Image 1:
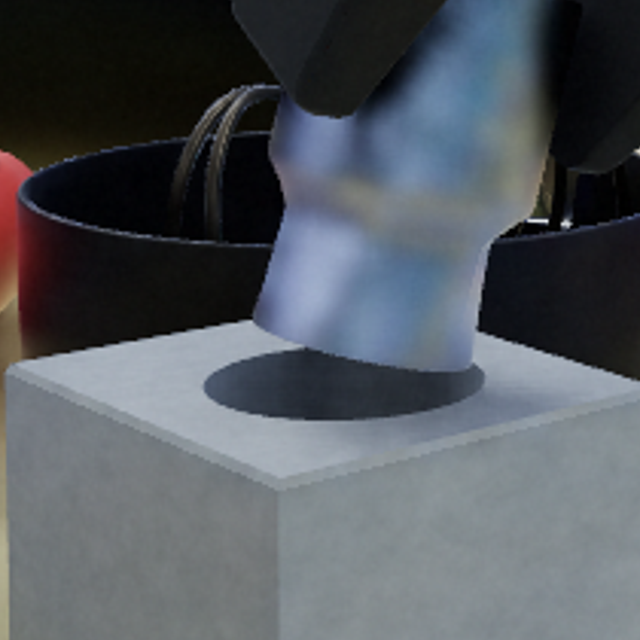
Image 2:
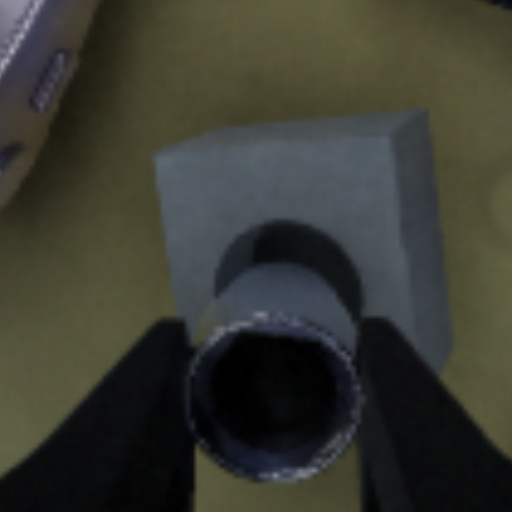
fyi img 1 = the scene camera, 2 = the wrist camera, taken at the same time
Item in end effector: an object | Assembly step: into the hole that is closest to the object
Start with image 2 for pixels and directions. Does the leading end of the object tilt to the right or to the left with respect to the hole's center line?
left

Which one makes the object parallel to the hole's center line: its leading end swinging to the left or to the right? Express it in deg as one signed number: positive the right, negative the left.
+15

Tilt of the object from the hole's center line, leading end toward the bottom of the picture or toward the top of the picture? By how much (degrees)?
1 deg up

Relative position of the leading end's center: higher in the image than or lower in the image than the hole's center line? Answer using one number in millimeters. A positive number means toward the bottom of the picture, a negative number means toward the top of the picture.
+2

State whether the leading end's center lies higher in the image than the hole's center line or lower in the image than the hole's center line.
lower

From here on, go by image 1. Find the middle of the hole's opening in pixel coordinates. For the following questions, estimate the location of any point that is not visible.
(346, 380)

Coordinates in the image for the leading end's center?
(361, 344)

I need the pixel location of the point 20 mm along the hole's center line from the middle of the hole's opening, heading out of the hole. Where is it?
(346, 78)

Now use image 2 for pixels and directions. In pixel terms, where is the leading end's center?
(280, 321)

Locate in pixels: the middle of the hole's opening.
(287, 297)

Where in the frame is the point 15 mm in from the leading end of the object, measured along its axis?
(275, 366)

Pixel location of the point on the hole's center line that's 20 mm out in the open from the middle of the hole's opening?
(231, 348)

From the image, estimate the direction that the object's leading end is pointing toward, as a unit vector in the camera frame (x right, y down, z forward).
[-0.05, -0.15, 0.99]

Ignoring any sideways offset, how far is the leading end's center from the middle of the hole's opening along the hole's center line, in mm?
3 mm

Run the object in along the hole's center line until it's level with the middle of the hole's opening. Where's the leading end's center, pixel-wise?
(287, 314)

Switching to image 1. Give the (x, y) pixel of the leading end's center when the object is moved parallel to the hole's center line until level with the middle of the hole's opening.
(361, 388)

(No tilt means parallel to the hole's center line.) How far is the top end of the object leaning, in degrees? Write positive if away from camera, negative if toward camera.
+6°

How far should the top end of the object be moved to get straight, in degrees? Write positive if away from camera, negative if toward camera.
-6°
